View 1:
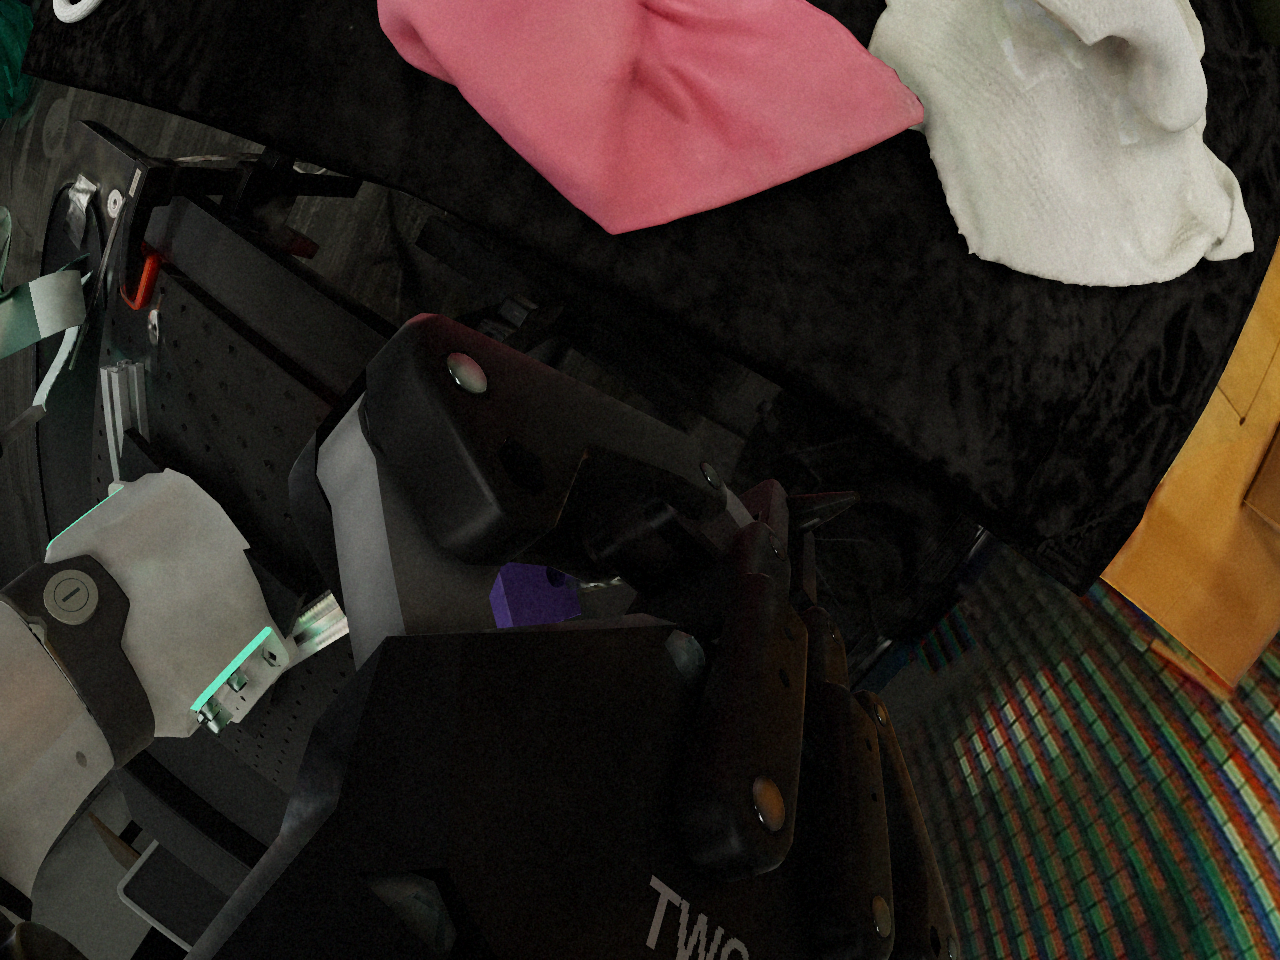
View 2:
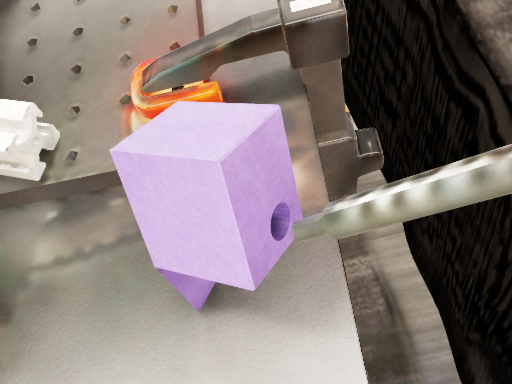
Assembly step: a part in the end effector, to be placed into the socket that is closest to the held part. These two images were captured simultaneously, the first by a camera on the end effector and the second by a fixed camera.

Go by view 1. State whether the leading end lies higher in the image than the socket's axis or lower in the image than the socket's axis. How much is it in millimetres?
lower, 5.1 mm

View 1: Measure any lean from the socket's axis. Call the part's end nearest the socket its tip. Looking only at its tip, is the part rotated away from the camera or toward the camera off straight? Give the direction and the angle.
Away from the camera, 24°

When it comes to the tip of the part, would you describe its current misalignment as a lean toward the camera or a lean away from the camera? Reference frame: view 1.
Away

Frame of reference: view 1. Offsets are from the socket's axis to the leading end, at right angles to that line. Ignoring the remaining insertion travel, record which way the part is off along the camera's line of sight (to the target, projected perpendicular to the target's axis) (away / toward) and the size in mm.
Toward, 1.7 mm

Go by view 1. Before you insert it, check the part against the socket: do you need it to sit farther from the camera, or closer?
Farther

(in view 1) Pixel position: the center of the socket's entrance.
(555, 574)

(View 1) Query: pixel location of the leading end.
(572, 583)

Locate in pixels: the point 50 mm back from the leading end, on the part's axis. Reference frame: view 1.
(633, 565)

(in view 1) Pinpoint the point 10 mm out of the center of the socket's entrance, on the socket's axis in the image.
(573, 570)

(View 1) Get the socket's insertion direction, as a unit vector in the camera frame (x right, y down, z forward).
[-0.81, 0.27, 0.51]

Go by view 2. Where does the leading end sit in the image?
(298, 231)

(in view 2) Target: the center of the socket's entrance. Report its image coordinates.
(280, 221)

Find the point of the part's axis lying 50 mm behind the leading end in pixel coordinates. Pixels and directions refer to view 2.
(468, 181)

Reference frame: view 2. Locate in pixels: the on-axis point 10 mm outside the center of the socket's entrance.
(310, 226)

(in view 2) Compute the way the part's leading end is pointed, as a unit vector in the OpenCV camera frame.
[-0.70, 0.26, 0.66]

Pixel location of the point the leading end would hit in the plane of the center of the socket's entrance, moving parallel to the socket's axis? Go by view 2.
(271, 226)

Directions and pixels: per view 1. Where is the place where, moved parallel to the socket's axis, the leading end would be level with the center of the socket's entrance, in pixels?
(556, 586)

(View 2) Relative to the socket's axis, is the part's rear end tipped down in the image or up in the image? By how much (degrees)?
up, 20°
